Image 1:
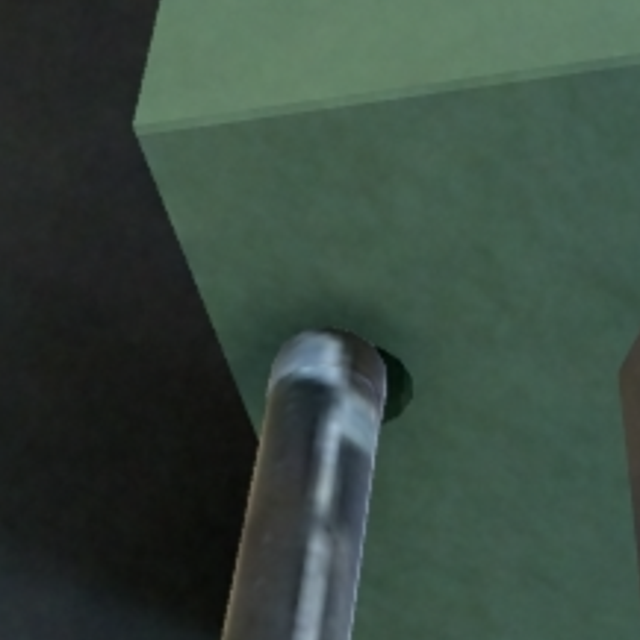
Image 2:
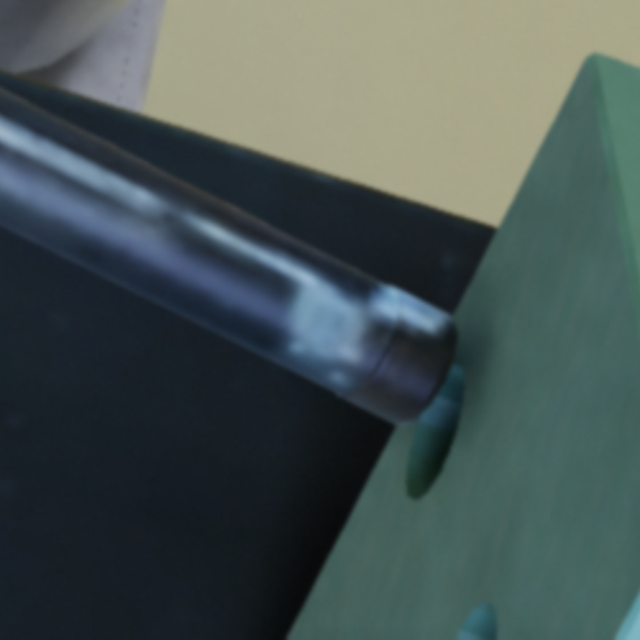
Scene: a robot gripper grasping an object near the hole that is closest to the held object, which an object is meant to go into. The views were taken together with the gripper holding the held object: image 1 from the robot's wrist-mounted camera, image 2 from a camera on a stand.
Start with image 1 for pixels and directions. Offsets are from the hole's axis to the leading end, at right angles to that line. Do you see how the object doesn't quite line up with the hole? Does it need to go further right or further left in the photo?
It needs to go further right.

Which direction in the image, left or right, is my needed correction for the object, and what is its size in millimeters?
Right, 1.9 mm

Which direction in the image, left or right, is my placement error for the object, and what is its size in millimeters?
Left, 1.9 mm

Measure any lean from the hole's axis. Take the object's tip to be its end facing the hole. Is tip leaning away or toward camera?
away

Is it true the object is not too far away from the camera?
Yes

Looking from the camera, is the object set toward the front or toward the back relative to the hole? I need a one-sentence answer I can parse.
It is set toward the front.
